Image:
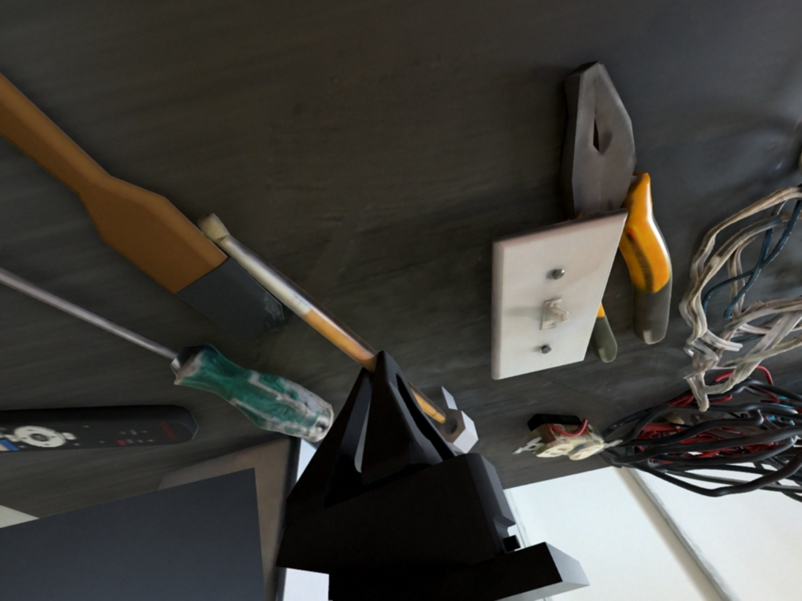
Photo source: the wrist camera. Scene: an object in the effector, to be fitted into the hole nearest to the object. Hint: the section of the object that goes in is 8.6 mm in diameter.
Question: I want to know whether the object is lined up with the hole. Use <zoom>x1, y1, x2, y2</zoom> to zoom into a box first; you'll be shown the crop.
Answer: <zoom>420, 360, 520, 460</zoom>
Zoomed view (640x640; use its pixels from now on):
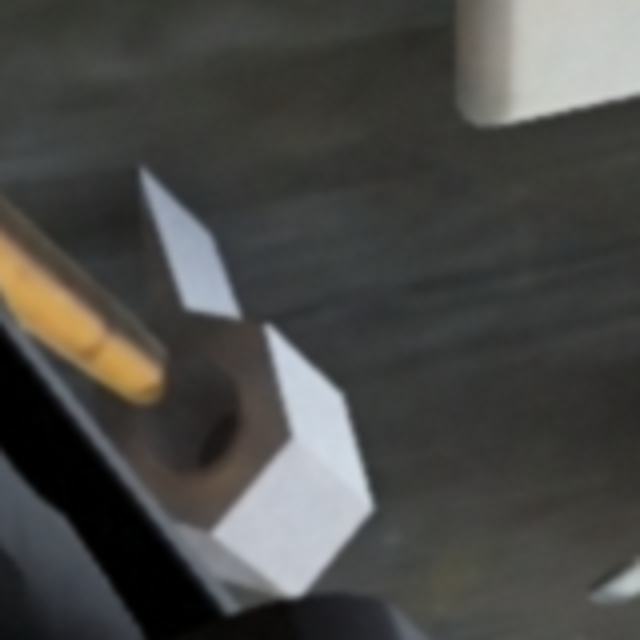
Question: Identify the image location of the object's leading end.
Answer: [149, 376]
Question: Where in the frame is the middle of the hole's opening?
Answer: [187, 412]
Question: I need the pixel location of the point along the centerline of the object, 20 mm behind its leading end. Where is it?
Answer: [81, 320]
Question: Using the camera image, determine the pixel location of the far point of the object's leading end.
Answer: [128, 359]
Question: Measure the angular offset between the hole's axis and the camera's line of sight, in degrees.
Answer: 34°
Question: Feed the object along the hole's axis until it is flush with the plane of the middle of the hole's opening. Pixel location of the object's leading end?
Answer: [156, 383]
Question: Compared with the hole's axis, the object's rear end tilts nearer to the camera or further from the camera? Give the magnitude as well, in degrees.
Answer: Nearer, 7°
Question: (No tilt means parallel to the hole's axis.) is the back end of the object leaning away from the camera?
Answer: no
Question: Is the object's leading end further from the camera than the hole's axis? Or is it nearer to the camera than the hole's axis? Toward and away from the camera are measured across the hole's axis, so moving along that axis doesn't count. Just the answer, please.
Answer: Further
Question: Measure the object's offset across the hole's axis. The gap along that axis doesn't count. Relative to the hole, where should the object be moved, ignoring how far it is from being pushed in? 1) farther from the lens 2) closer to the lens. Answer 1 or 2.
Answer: 2
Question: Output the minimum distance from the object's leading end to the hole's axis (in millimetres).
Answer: 6 mm
